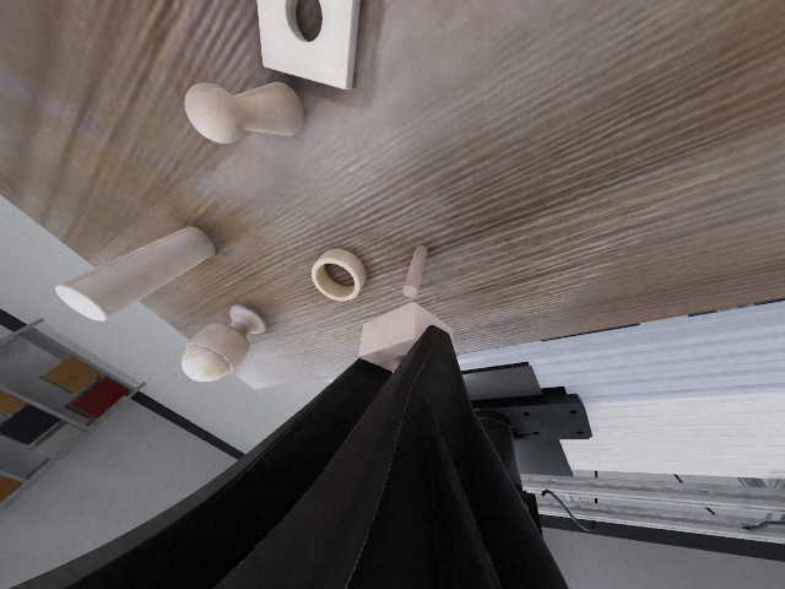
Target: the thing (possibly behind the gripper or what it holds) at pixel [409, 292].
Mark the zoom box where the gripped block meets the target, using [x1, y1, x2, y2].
[320, 250, 470, 400]
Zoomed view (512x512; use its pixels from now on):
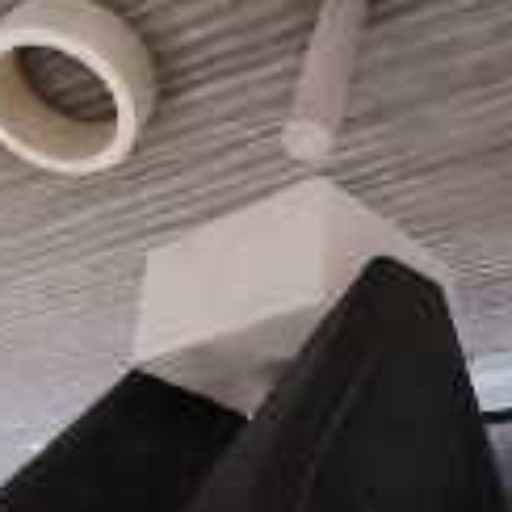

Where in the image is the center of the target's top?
[306, 142]

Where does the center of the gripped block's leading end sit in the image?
[300, 262]

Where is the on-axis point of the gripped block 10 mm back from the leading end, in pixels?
[298, 333]

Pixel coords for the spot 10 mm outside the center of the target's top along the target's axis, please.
[295, 181]

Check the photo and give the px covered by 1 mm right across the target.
6.1

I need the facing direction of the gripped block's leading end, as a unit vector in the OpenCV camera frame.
[0.06, -0.81, 0.59]

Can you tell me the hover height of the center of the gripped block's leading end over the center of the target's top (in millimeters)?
32.1 mm

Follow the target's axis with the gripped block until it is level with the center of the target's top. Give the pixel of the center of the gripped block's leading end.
[335, 119]

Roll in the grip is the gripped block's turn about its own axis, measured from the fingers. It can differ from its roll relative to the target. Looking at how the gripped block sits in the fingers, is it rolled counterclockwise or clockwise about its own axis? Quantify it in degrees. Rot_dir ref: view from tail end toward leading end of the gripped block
counterclockwise, 0.4°

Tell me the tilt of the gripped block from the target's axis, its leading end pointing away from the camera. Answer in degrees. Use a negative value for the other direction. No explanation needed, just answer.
-13.9

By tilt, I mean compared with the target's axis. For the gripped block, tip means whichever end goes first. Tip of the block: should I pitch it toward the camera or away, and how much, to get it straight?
Away, 13.9°

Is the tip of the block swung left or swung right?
It's swung left.

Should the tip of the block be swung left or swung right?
It should be swung right.

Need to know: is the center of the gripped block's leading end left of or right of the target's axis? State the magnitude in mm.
right, 3.6 mm

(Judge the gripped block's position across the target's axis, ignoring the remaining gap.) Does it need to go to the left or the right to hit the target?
left

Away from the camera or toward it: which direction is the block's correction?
Away from the camera.
